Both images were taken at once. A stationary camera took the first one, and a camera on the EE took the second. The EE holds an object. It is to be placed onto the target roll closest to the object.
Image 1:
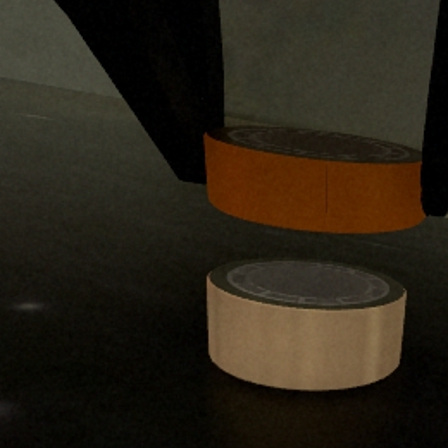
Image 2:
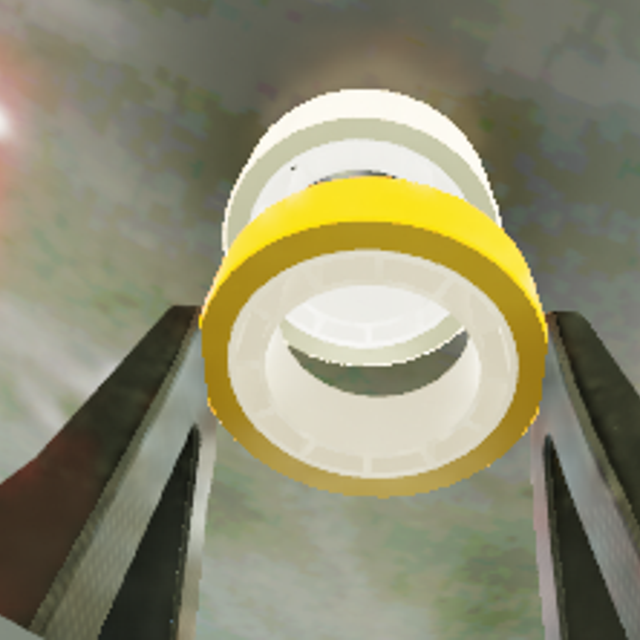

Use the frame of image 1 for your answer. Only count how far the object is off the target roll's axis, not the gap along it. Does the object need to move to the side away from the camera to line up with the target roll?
Yes
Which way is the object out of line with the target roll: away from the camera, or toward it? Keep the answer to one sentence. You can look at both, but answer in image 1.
It is out of line toward the camera.
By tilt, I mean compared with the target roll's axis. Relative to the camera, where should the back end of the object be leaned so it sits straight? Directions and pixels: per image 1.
Away from the camera
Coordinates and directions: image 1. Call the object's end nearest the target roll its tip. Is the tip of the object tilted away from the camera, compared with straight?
Yes
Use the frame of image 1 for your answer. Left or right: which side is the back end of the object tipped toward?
Left
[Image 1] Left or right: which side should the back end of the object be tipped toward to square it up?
Right
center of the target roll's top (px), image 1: (311, 281)
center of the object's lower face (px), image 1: (321, 205)
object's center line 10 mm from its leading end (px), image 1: (322, 155)
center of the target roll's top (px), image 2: (362, 249)
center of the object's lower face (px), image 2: (375, 322)
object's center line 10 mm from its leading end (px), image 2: (372, 364)
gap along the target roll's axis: 17 mm
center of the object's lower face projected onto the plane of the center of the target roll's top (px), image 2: (376, 269)
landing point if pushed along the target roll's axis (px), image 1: (318, 286)
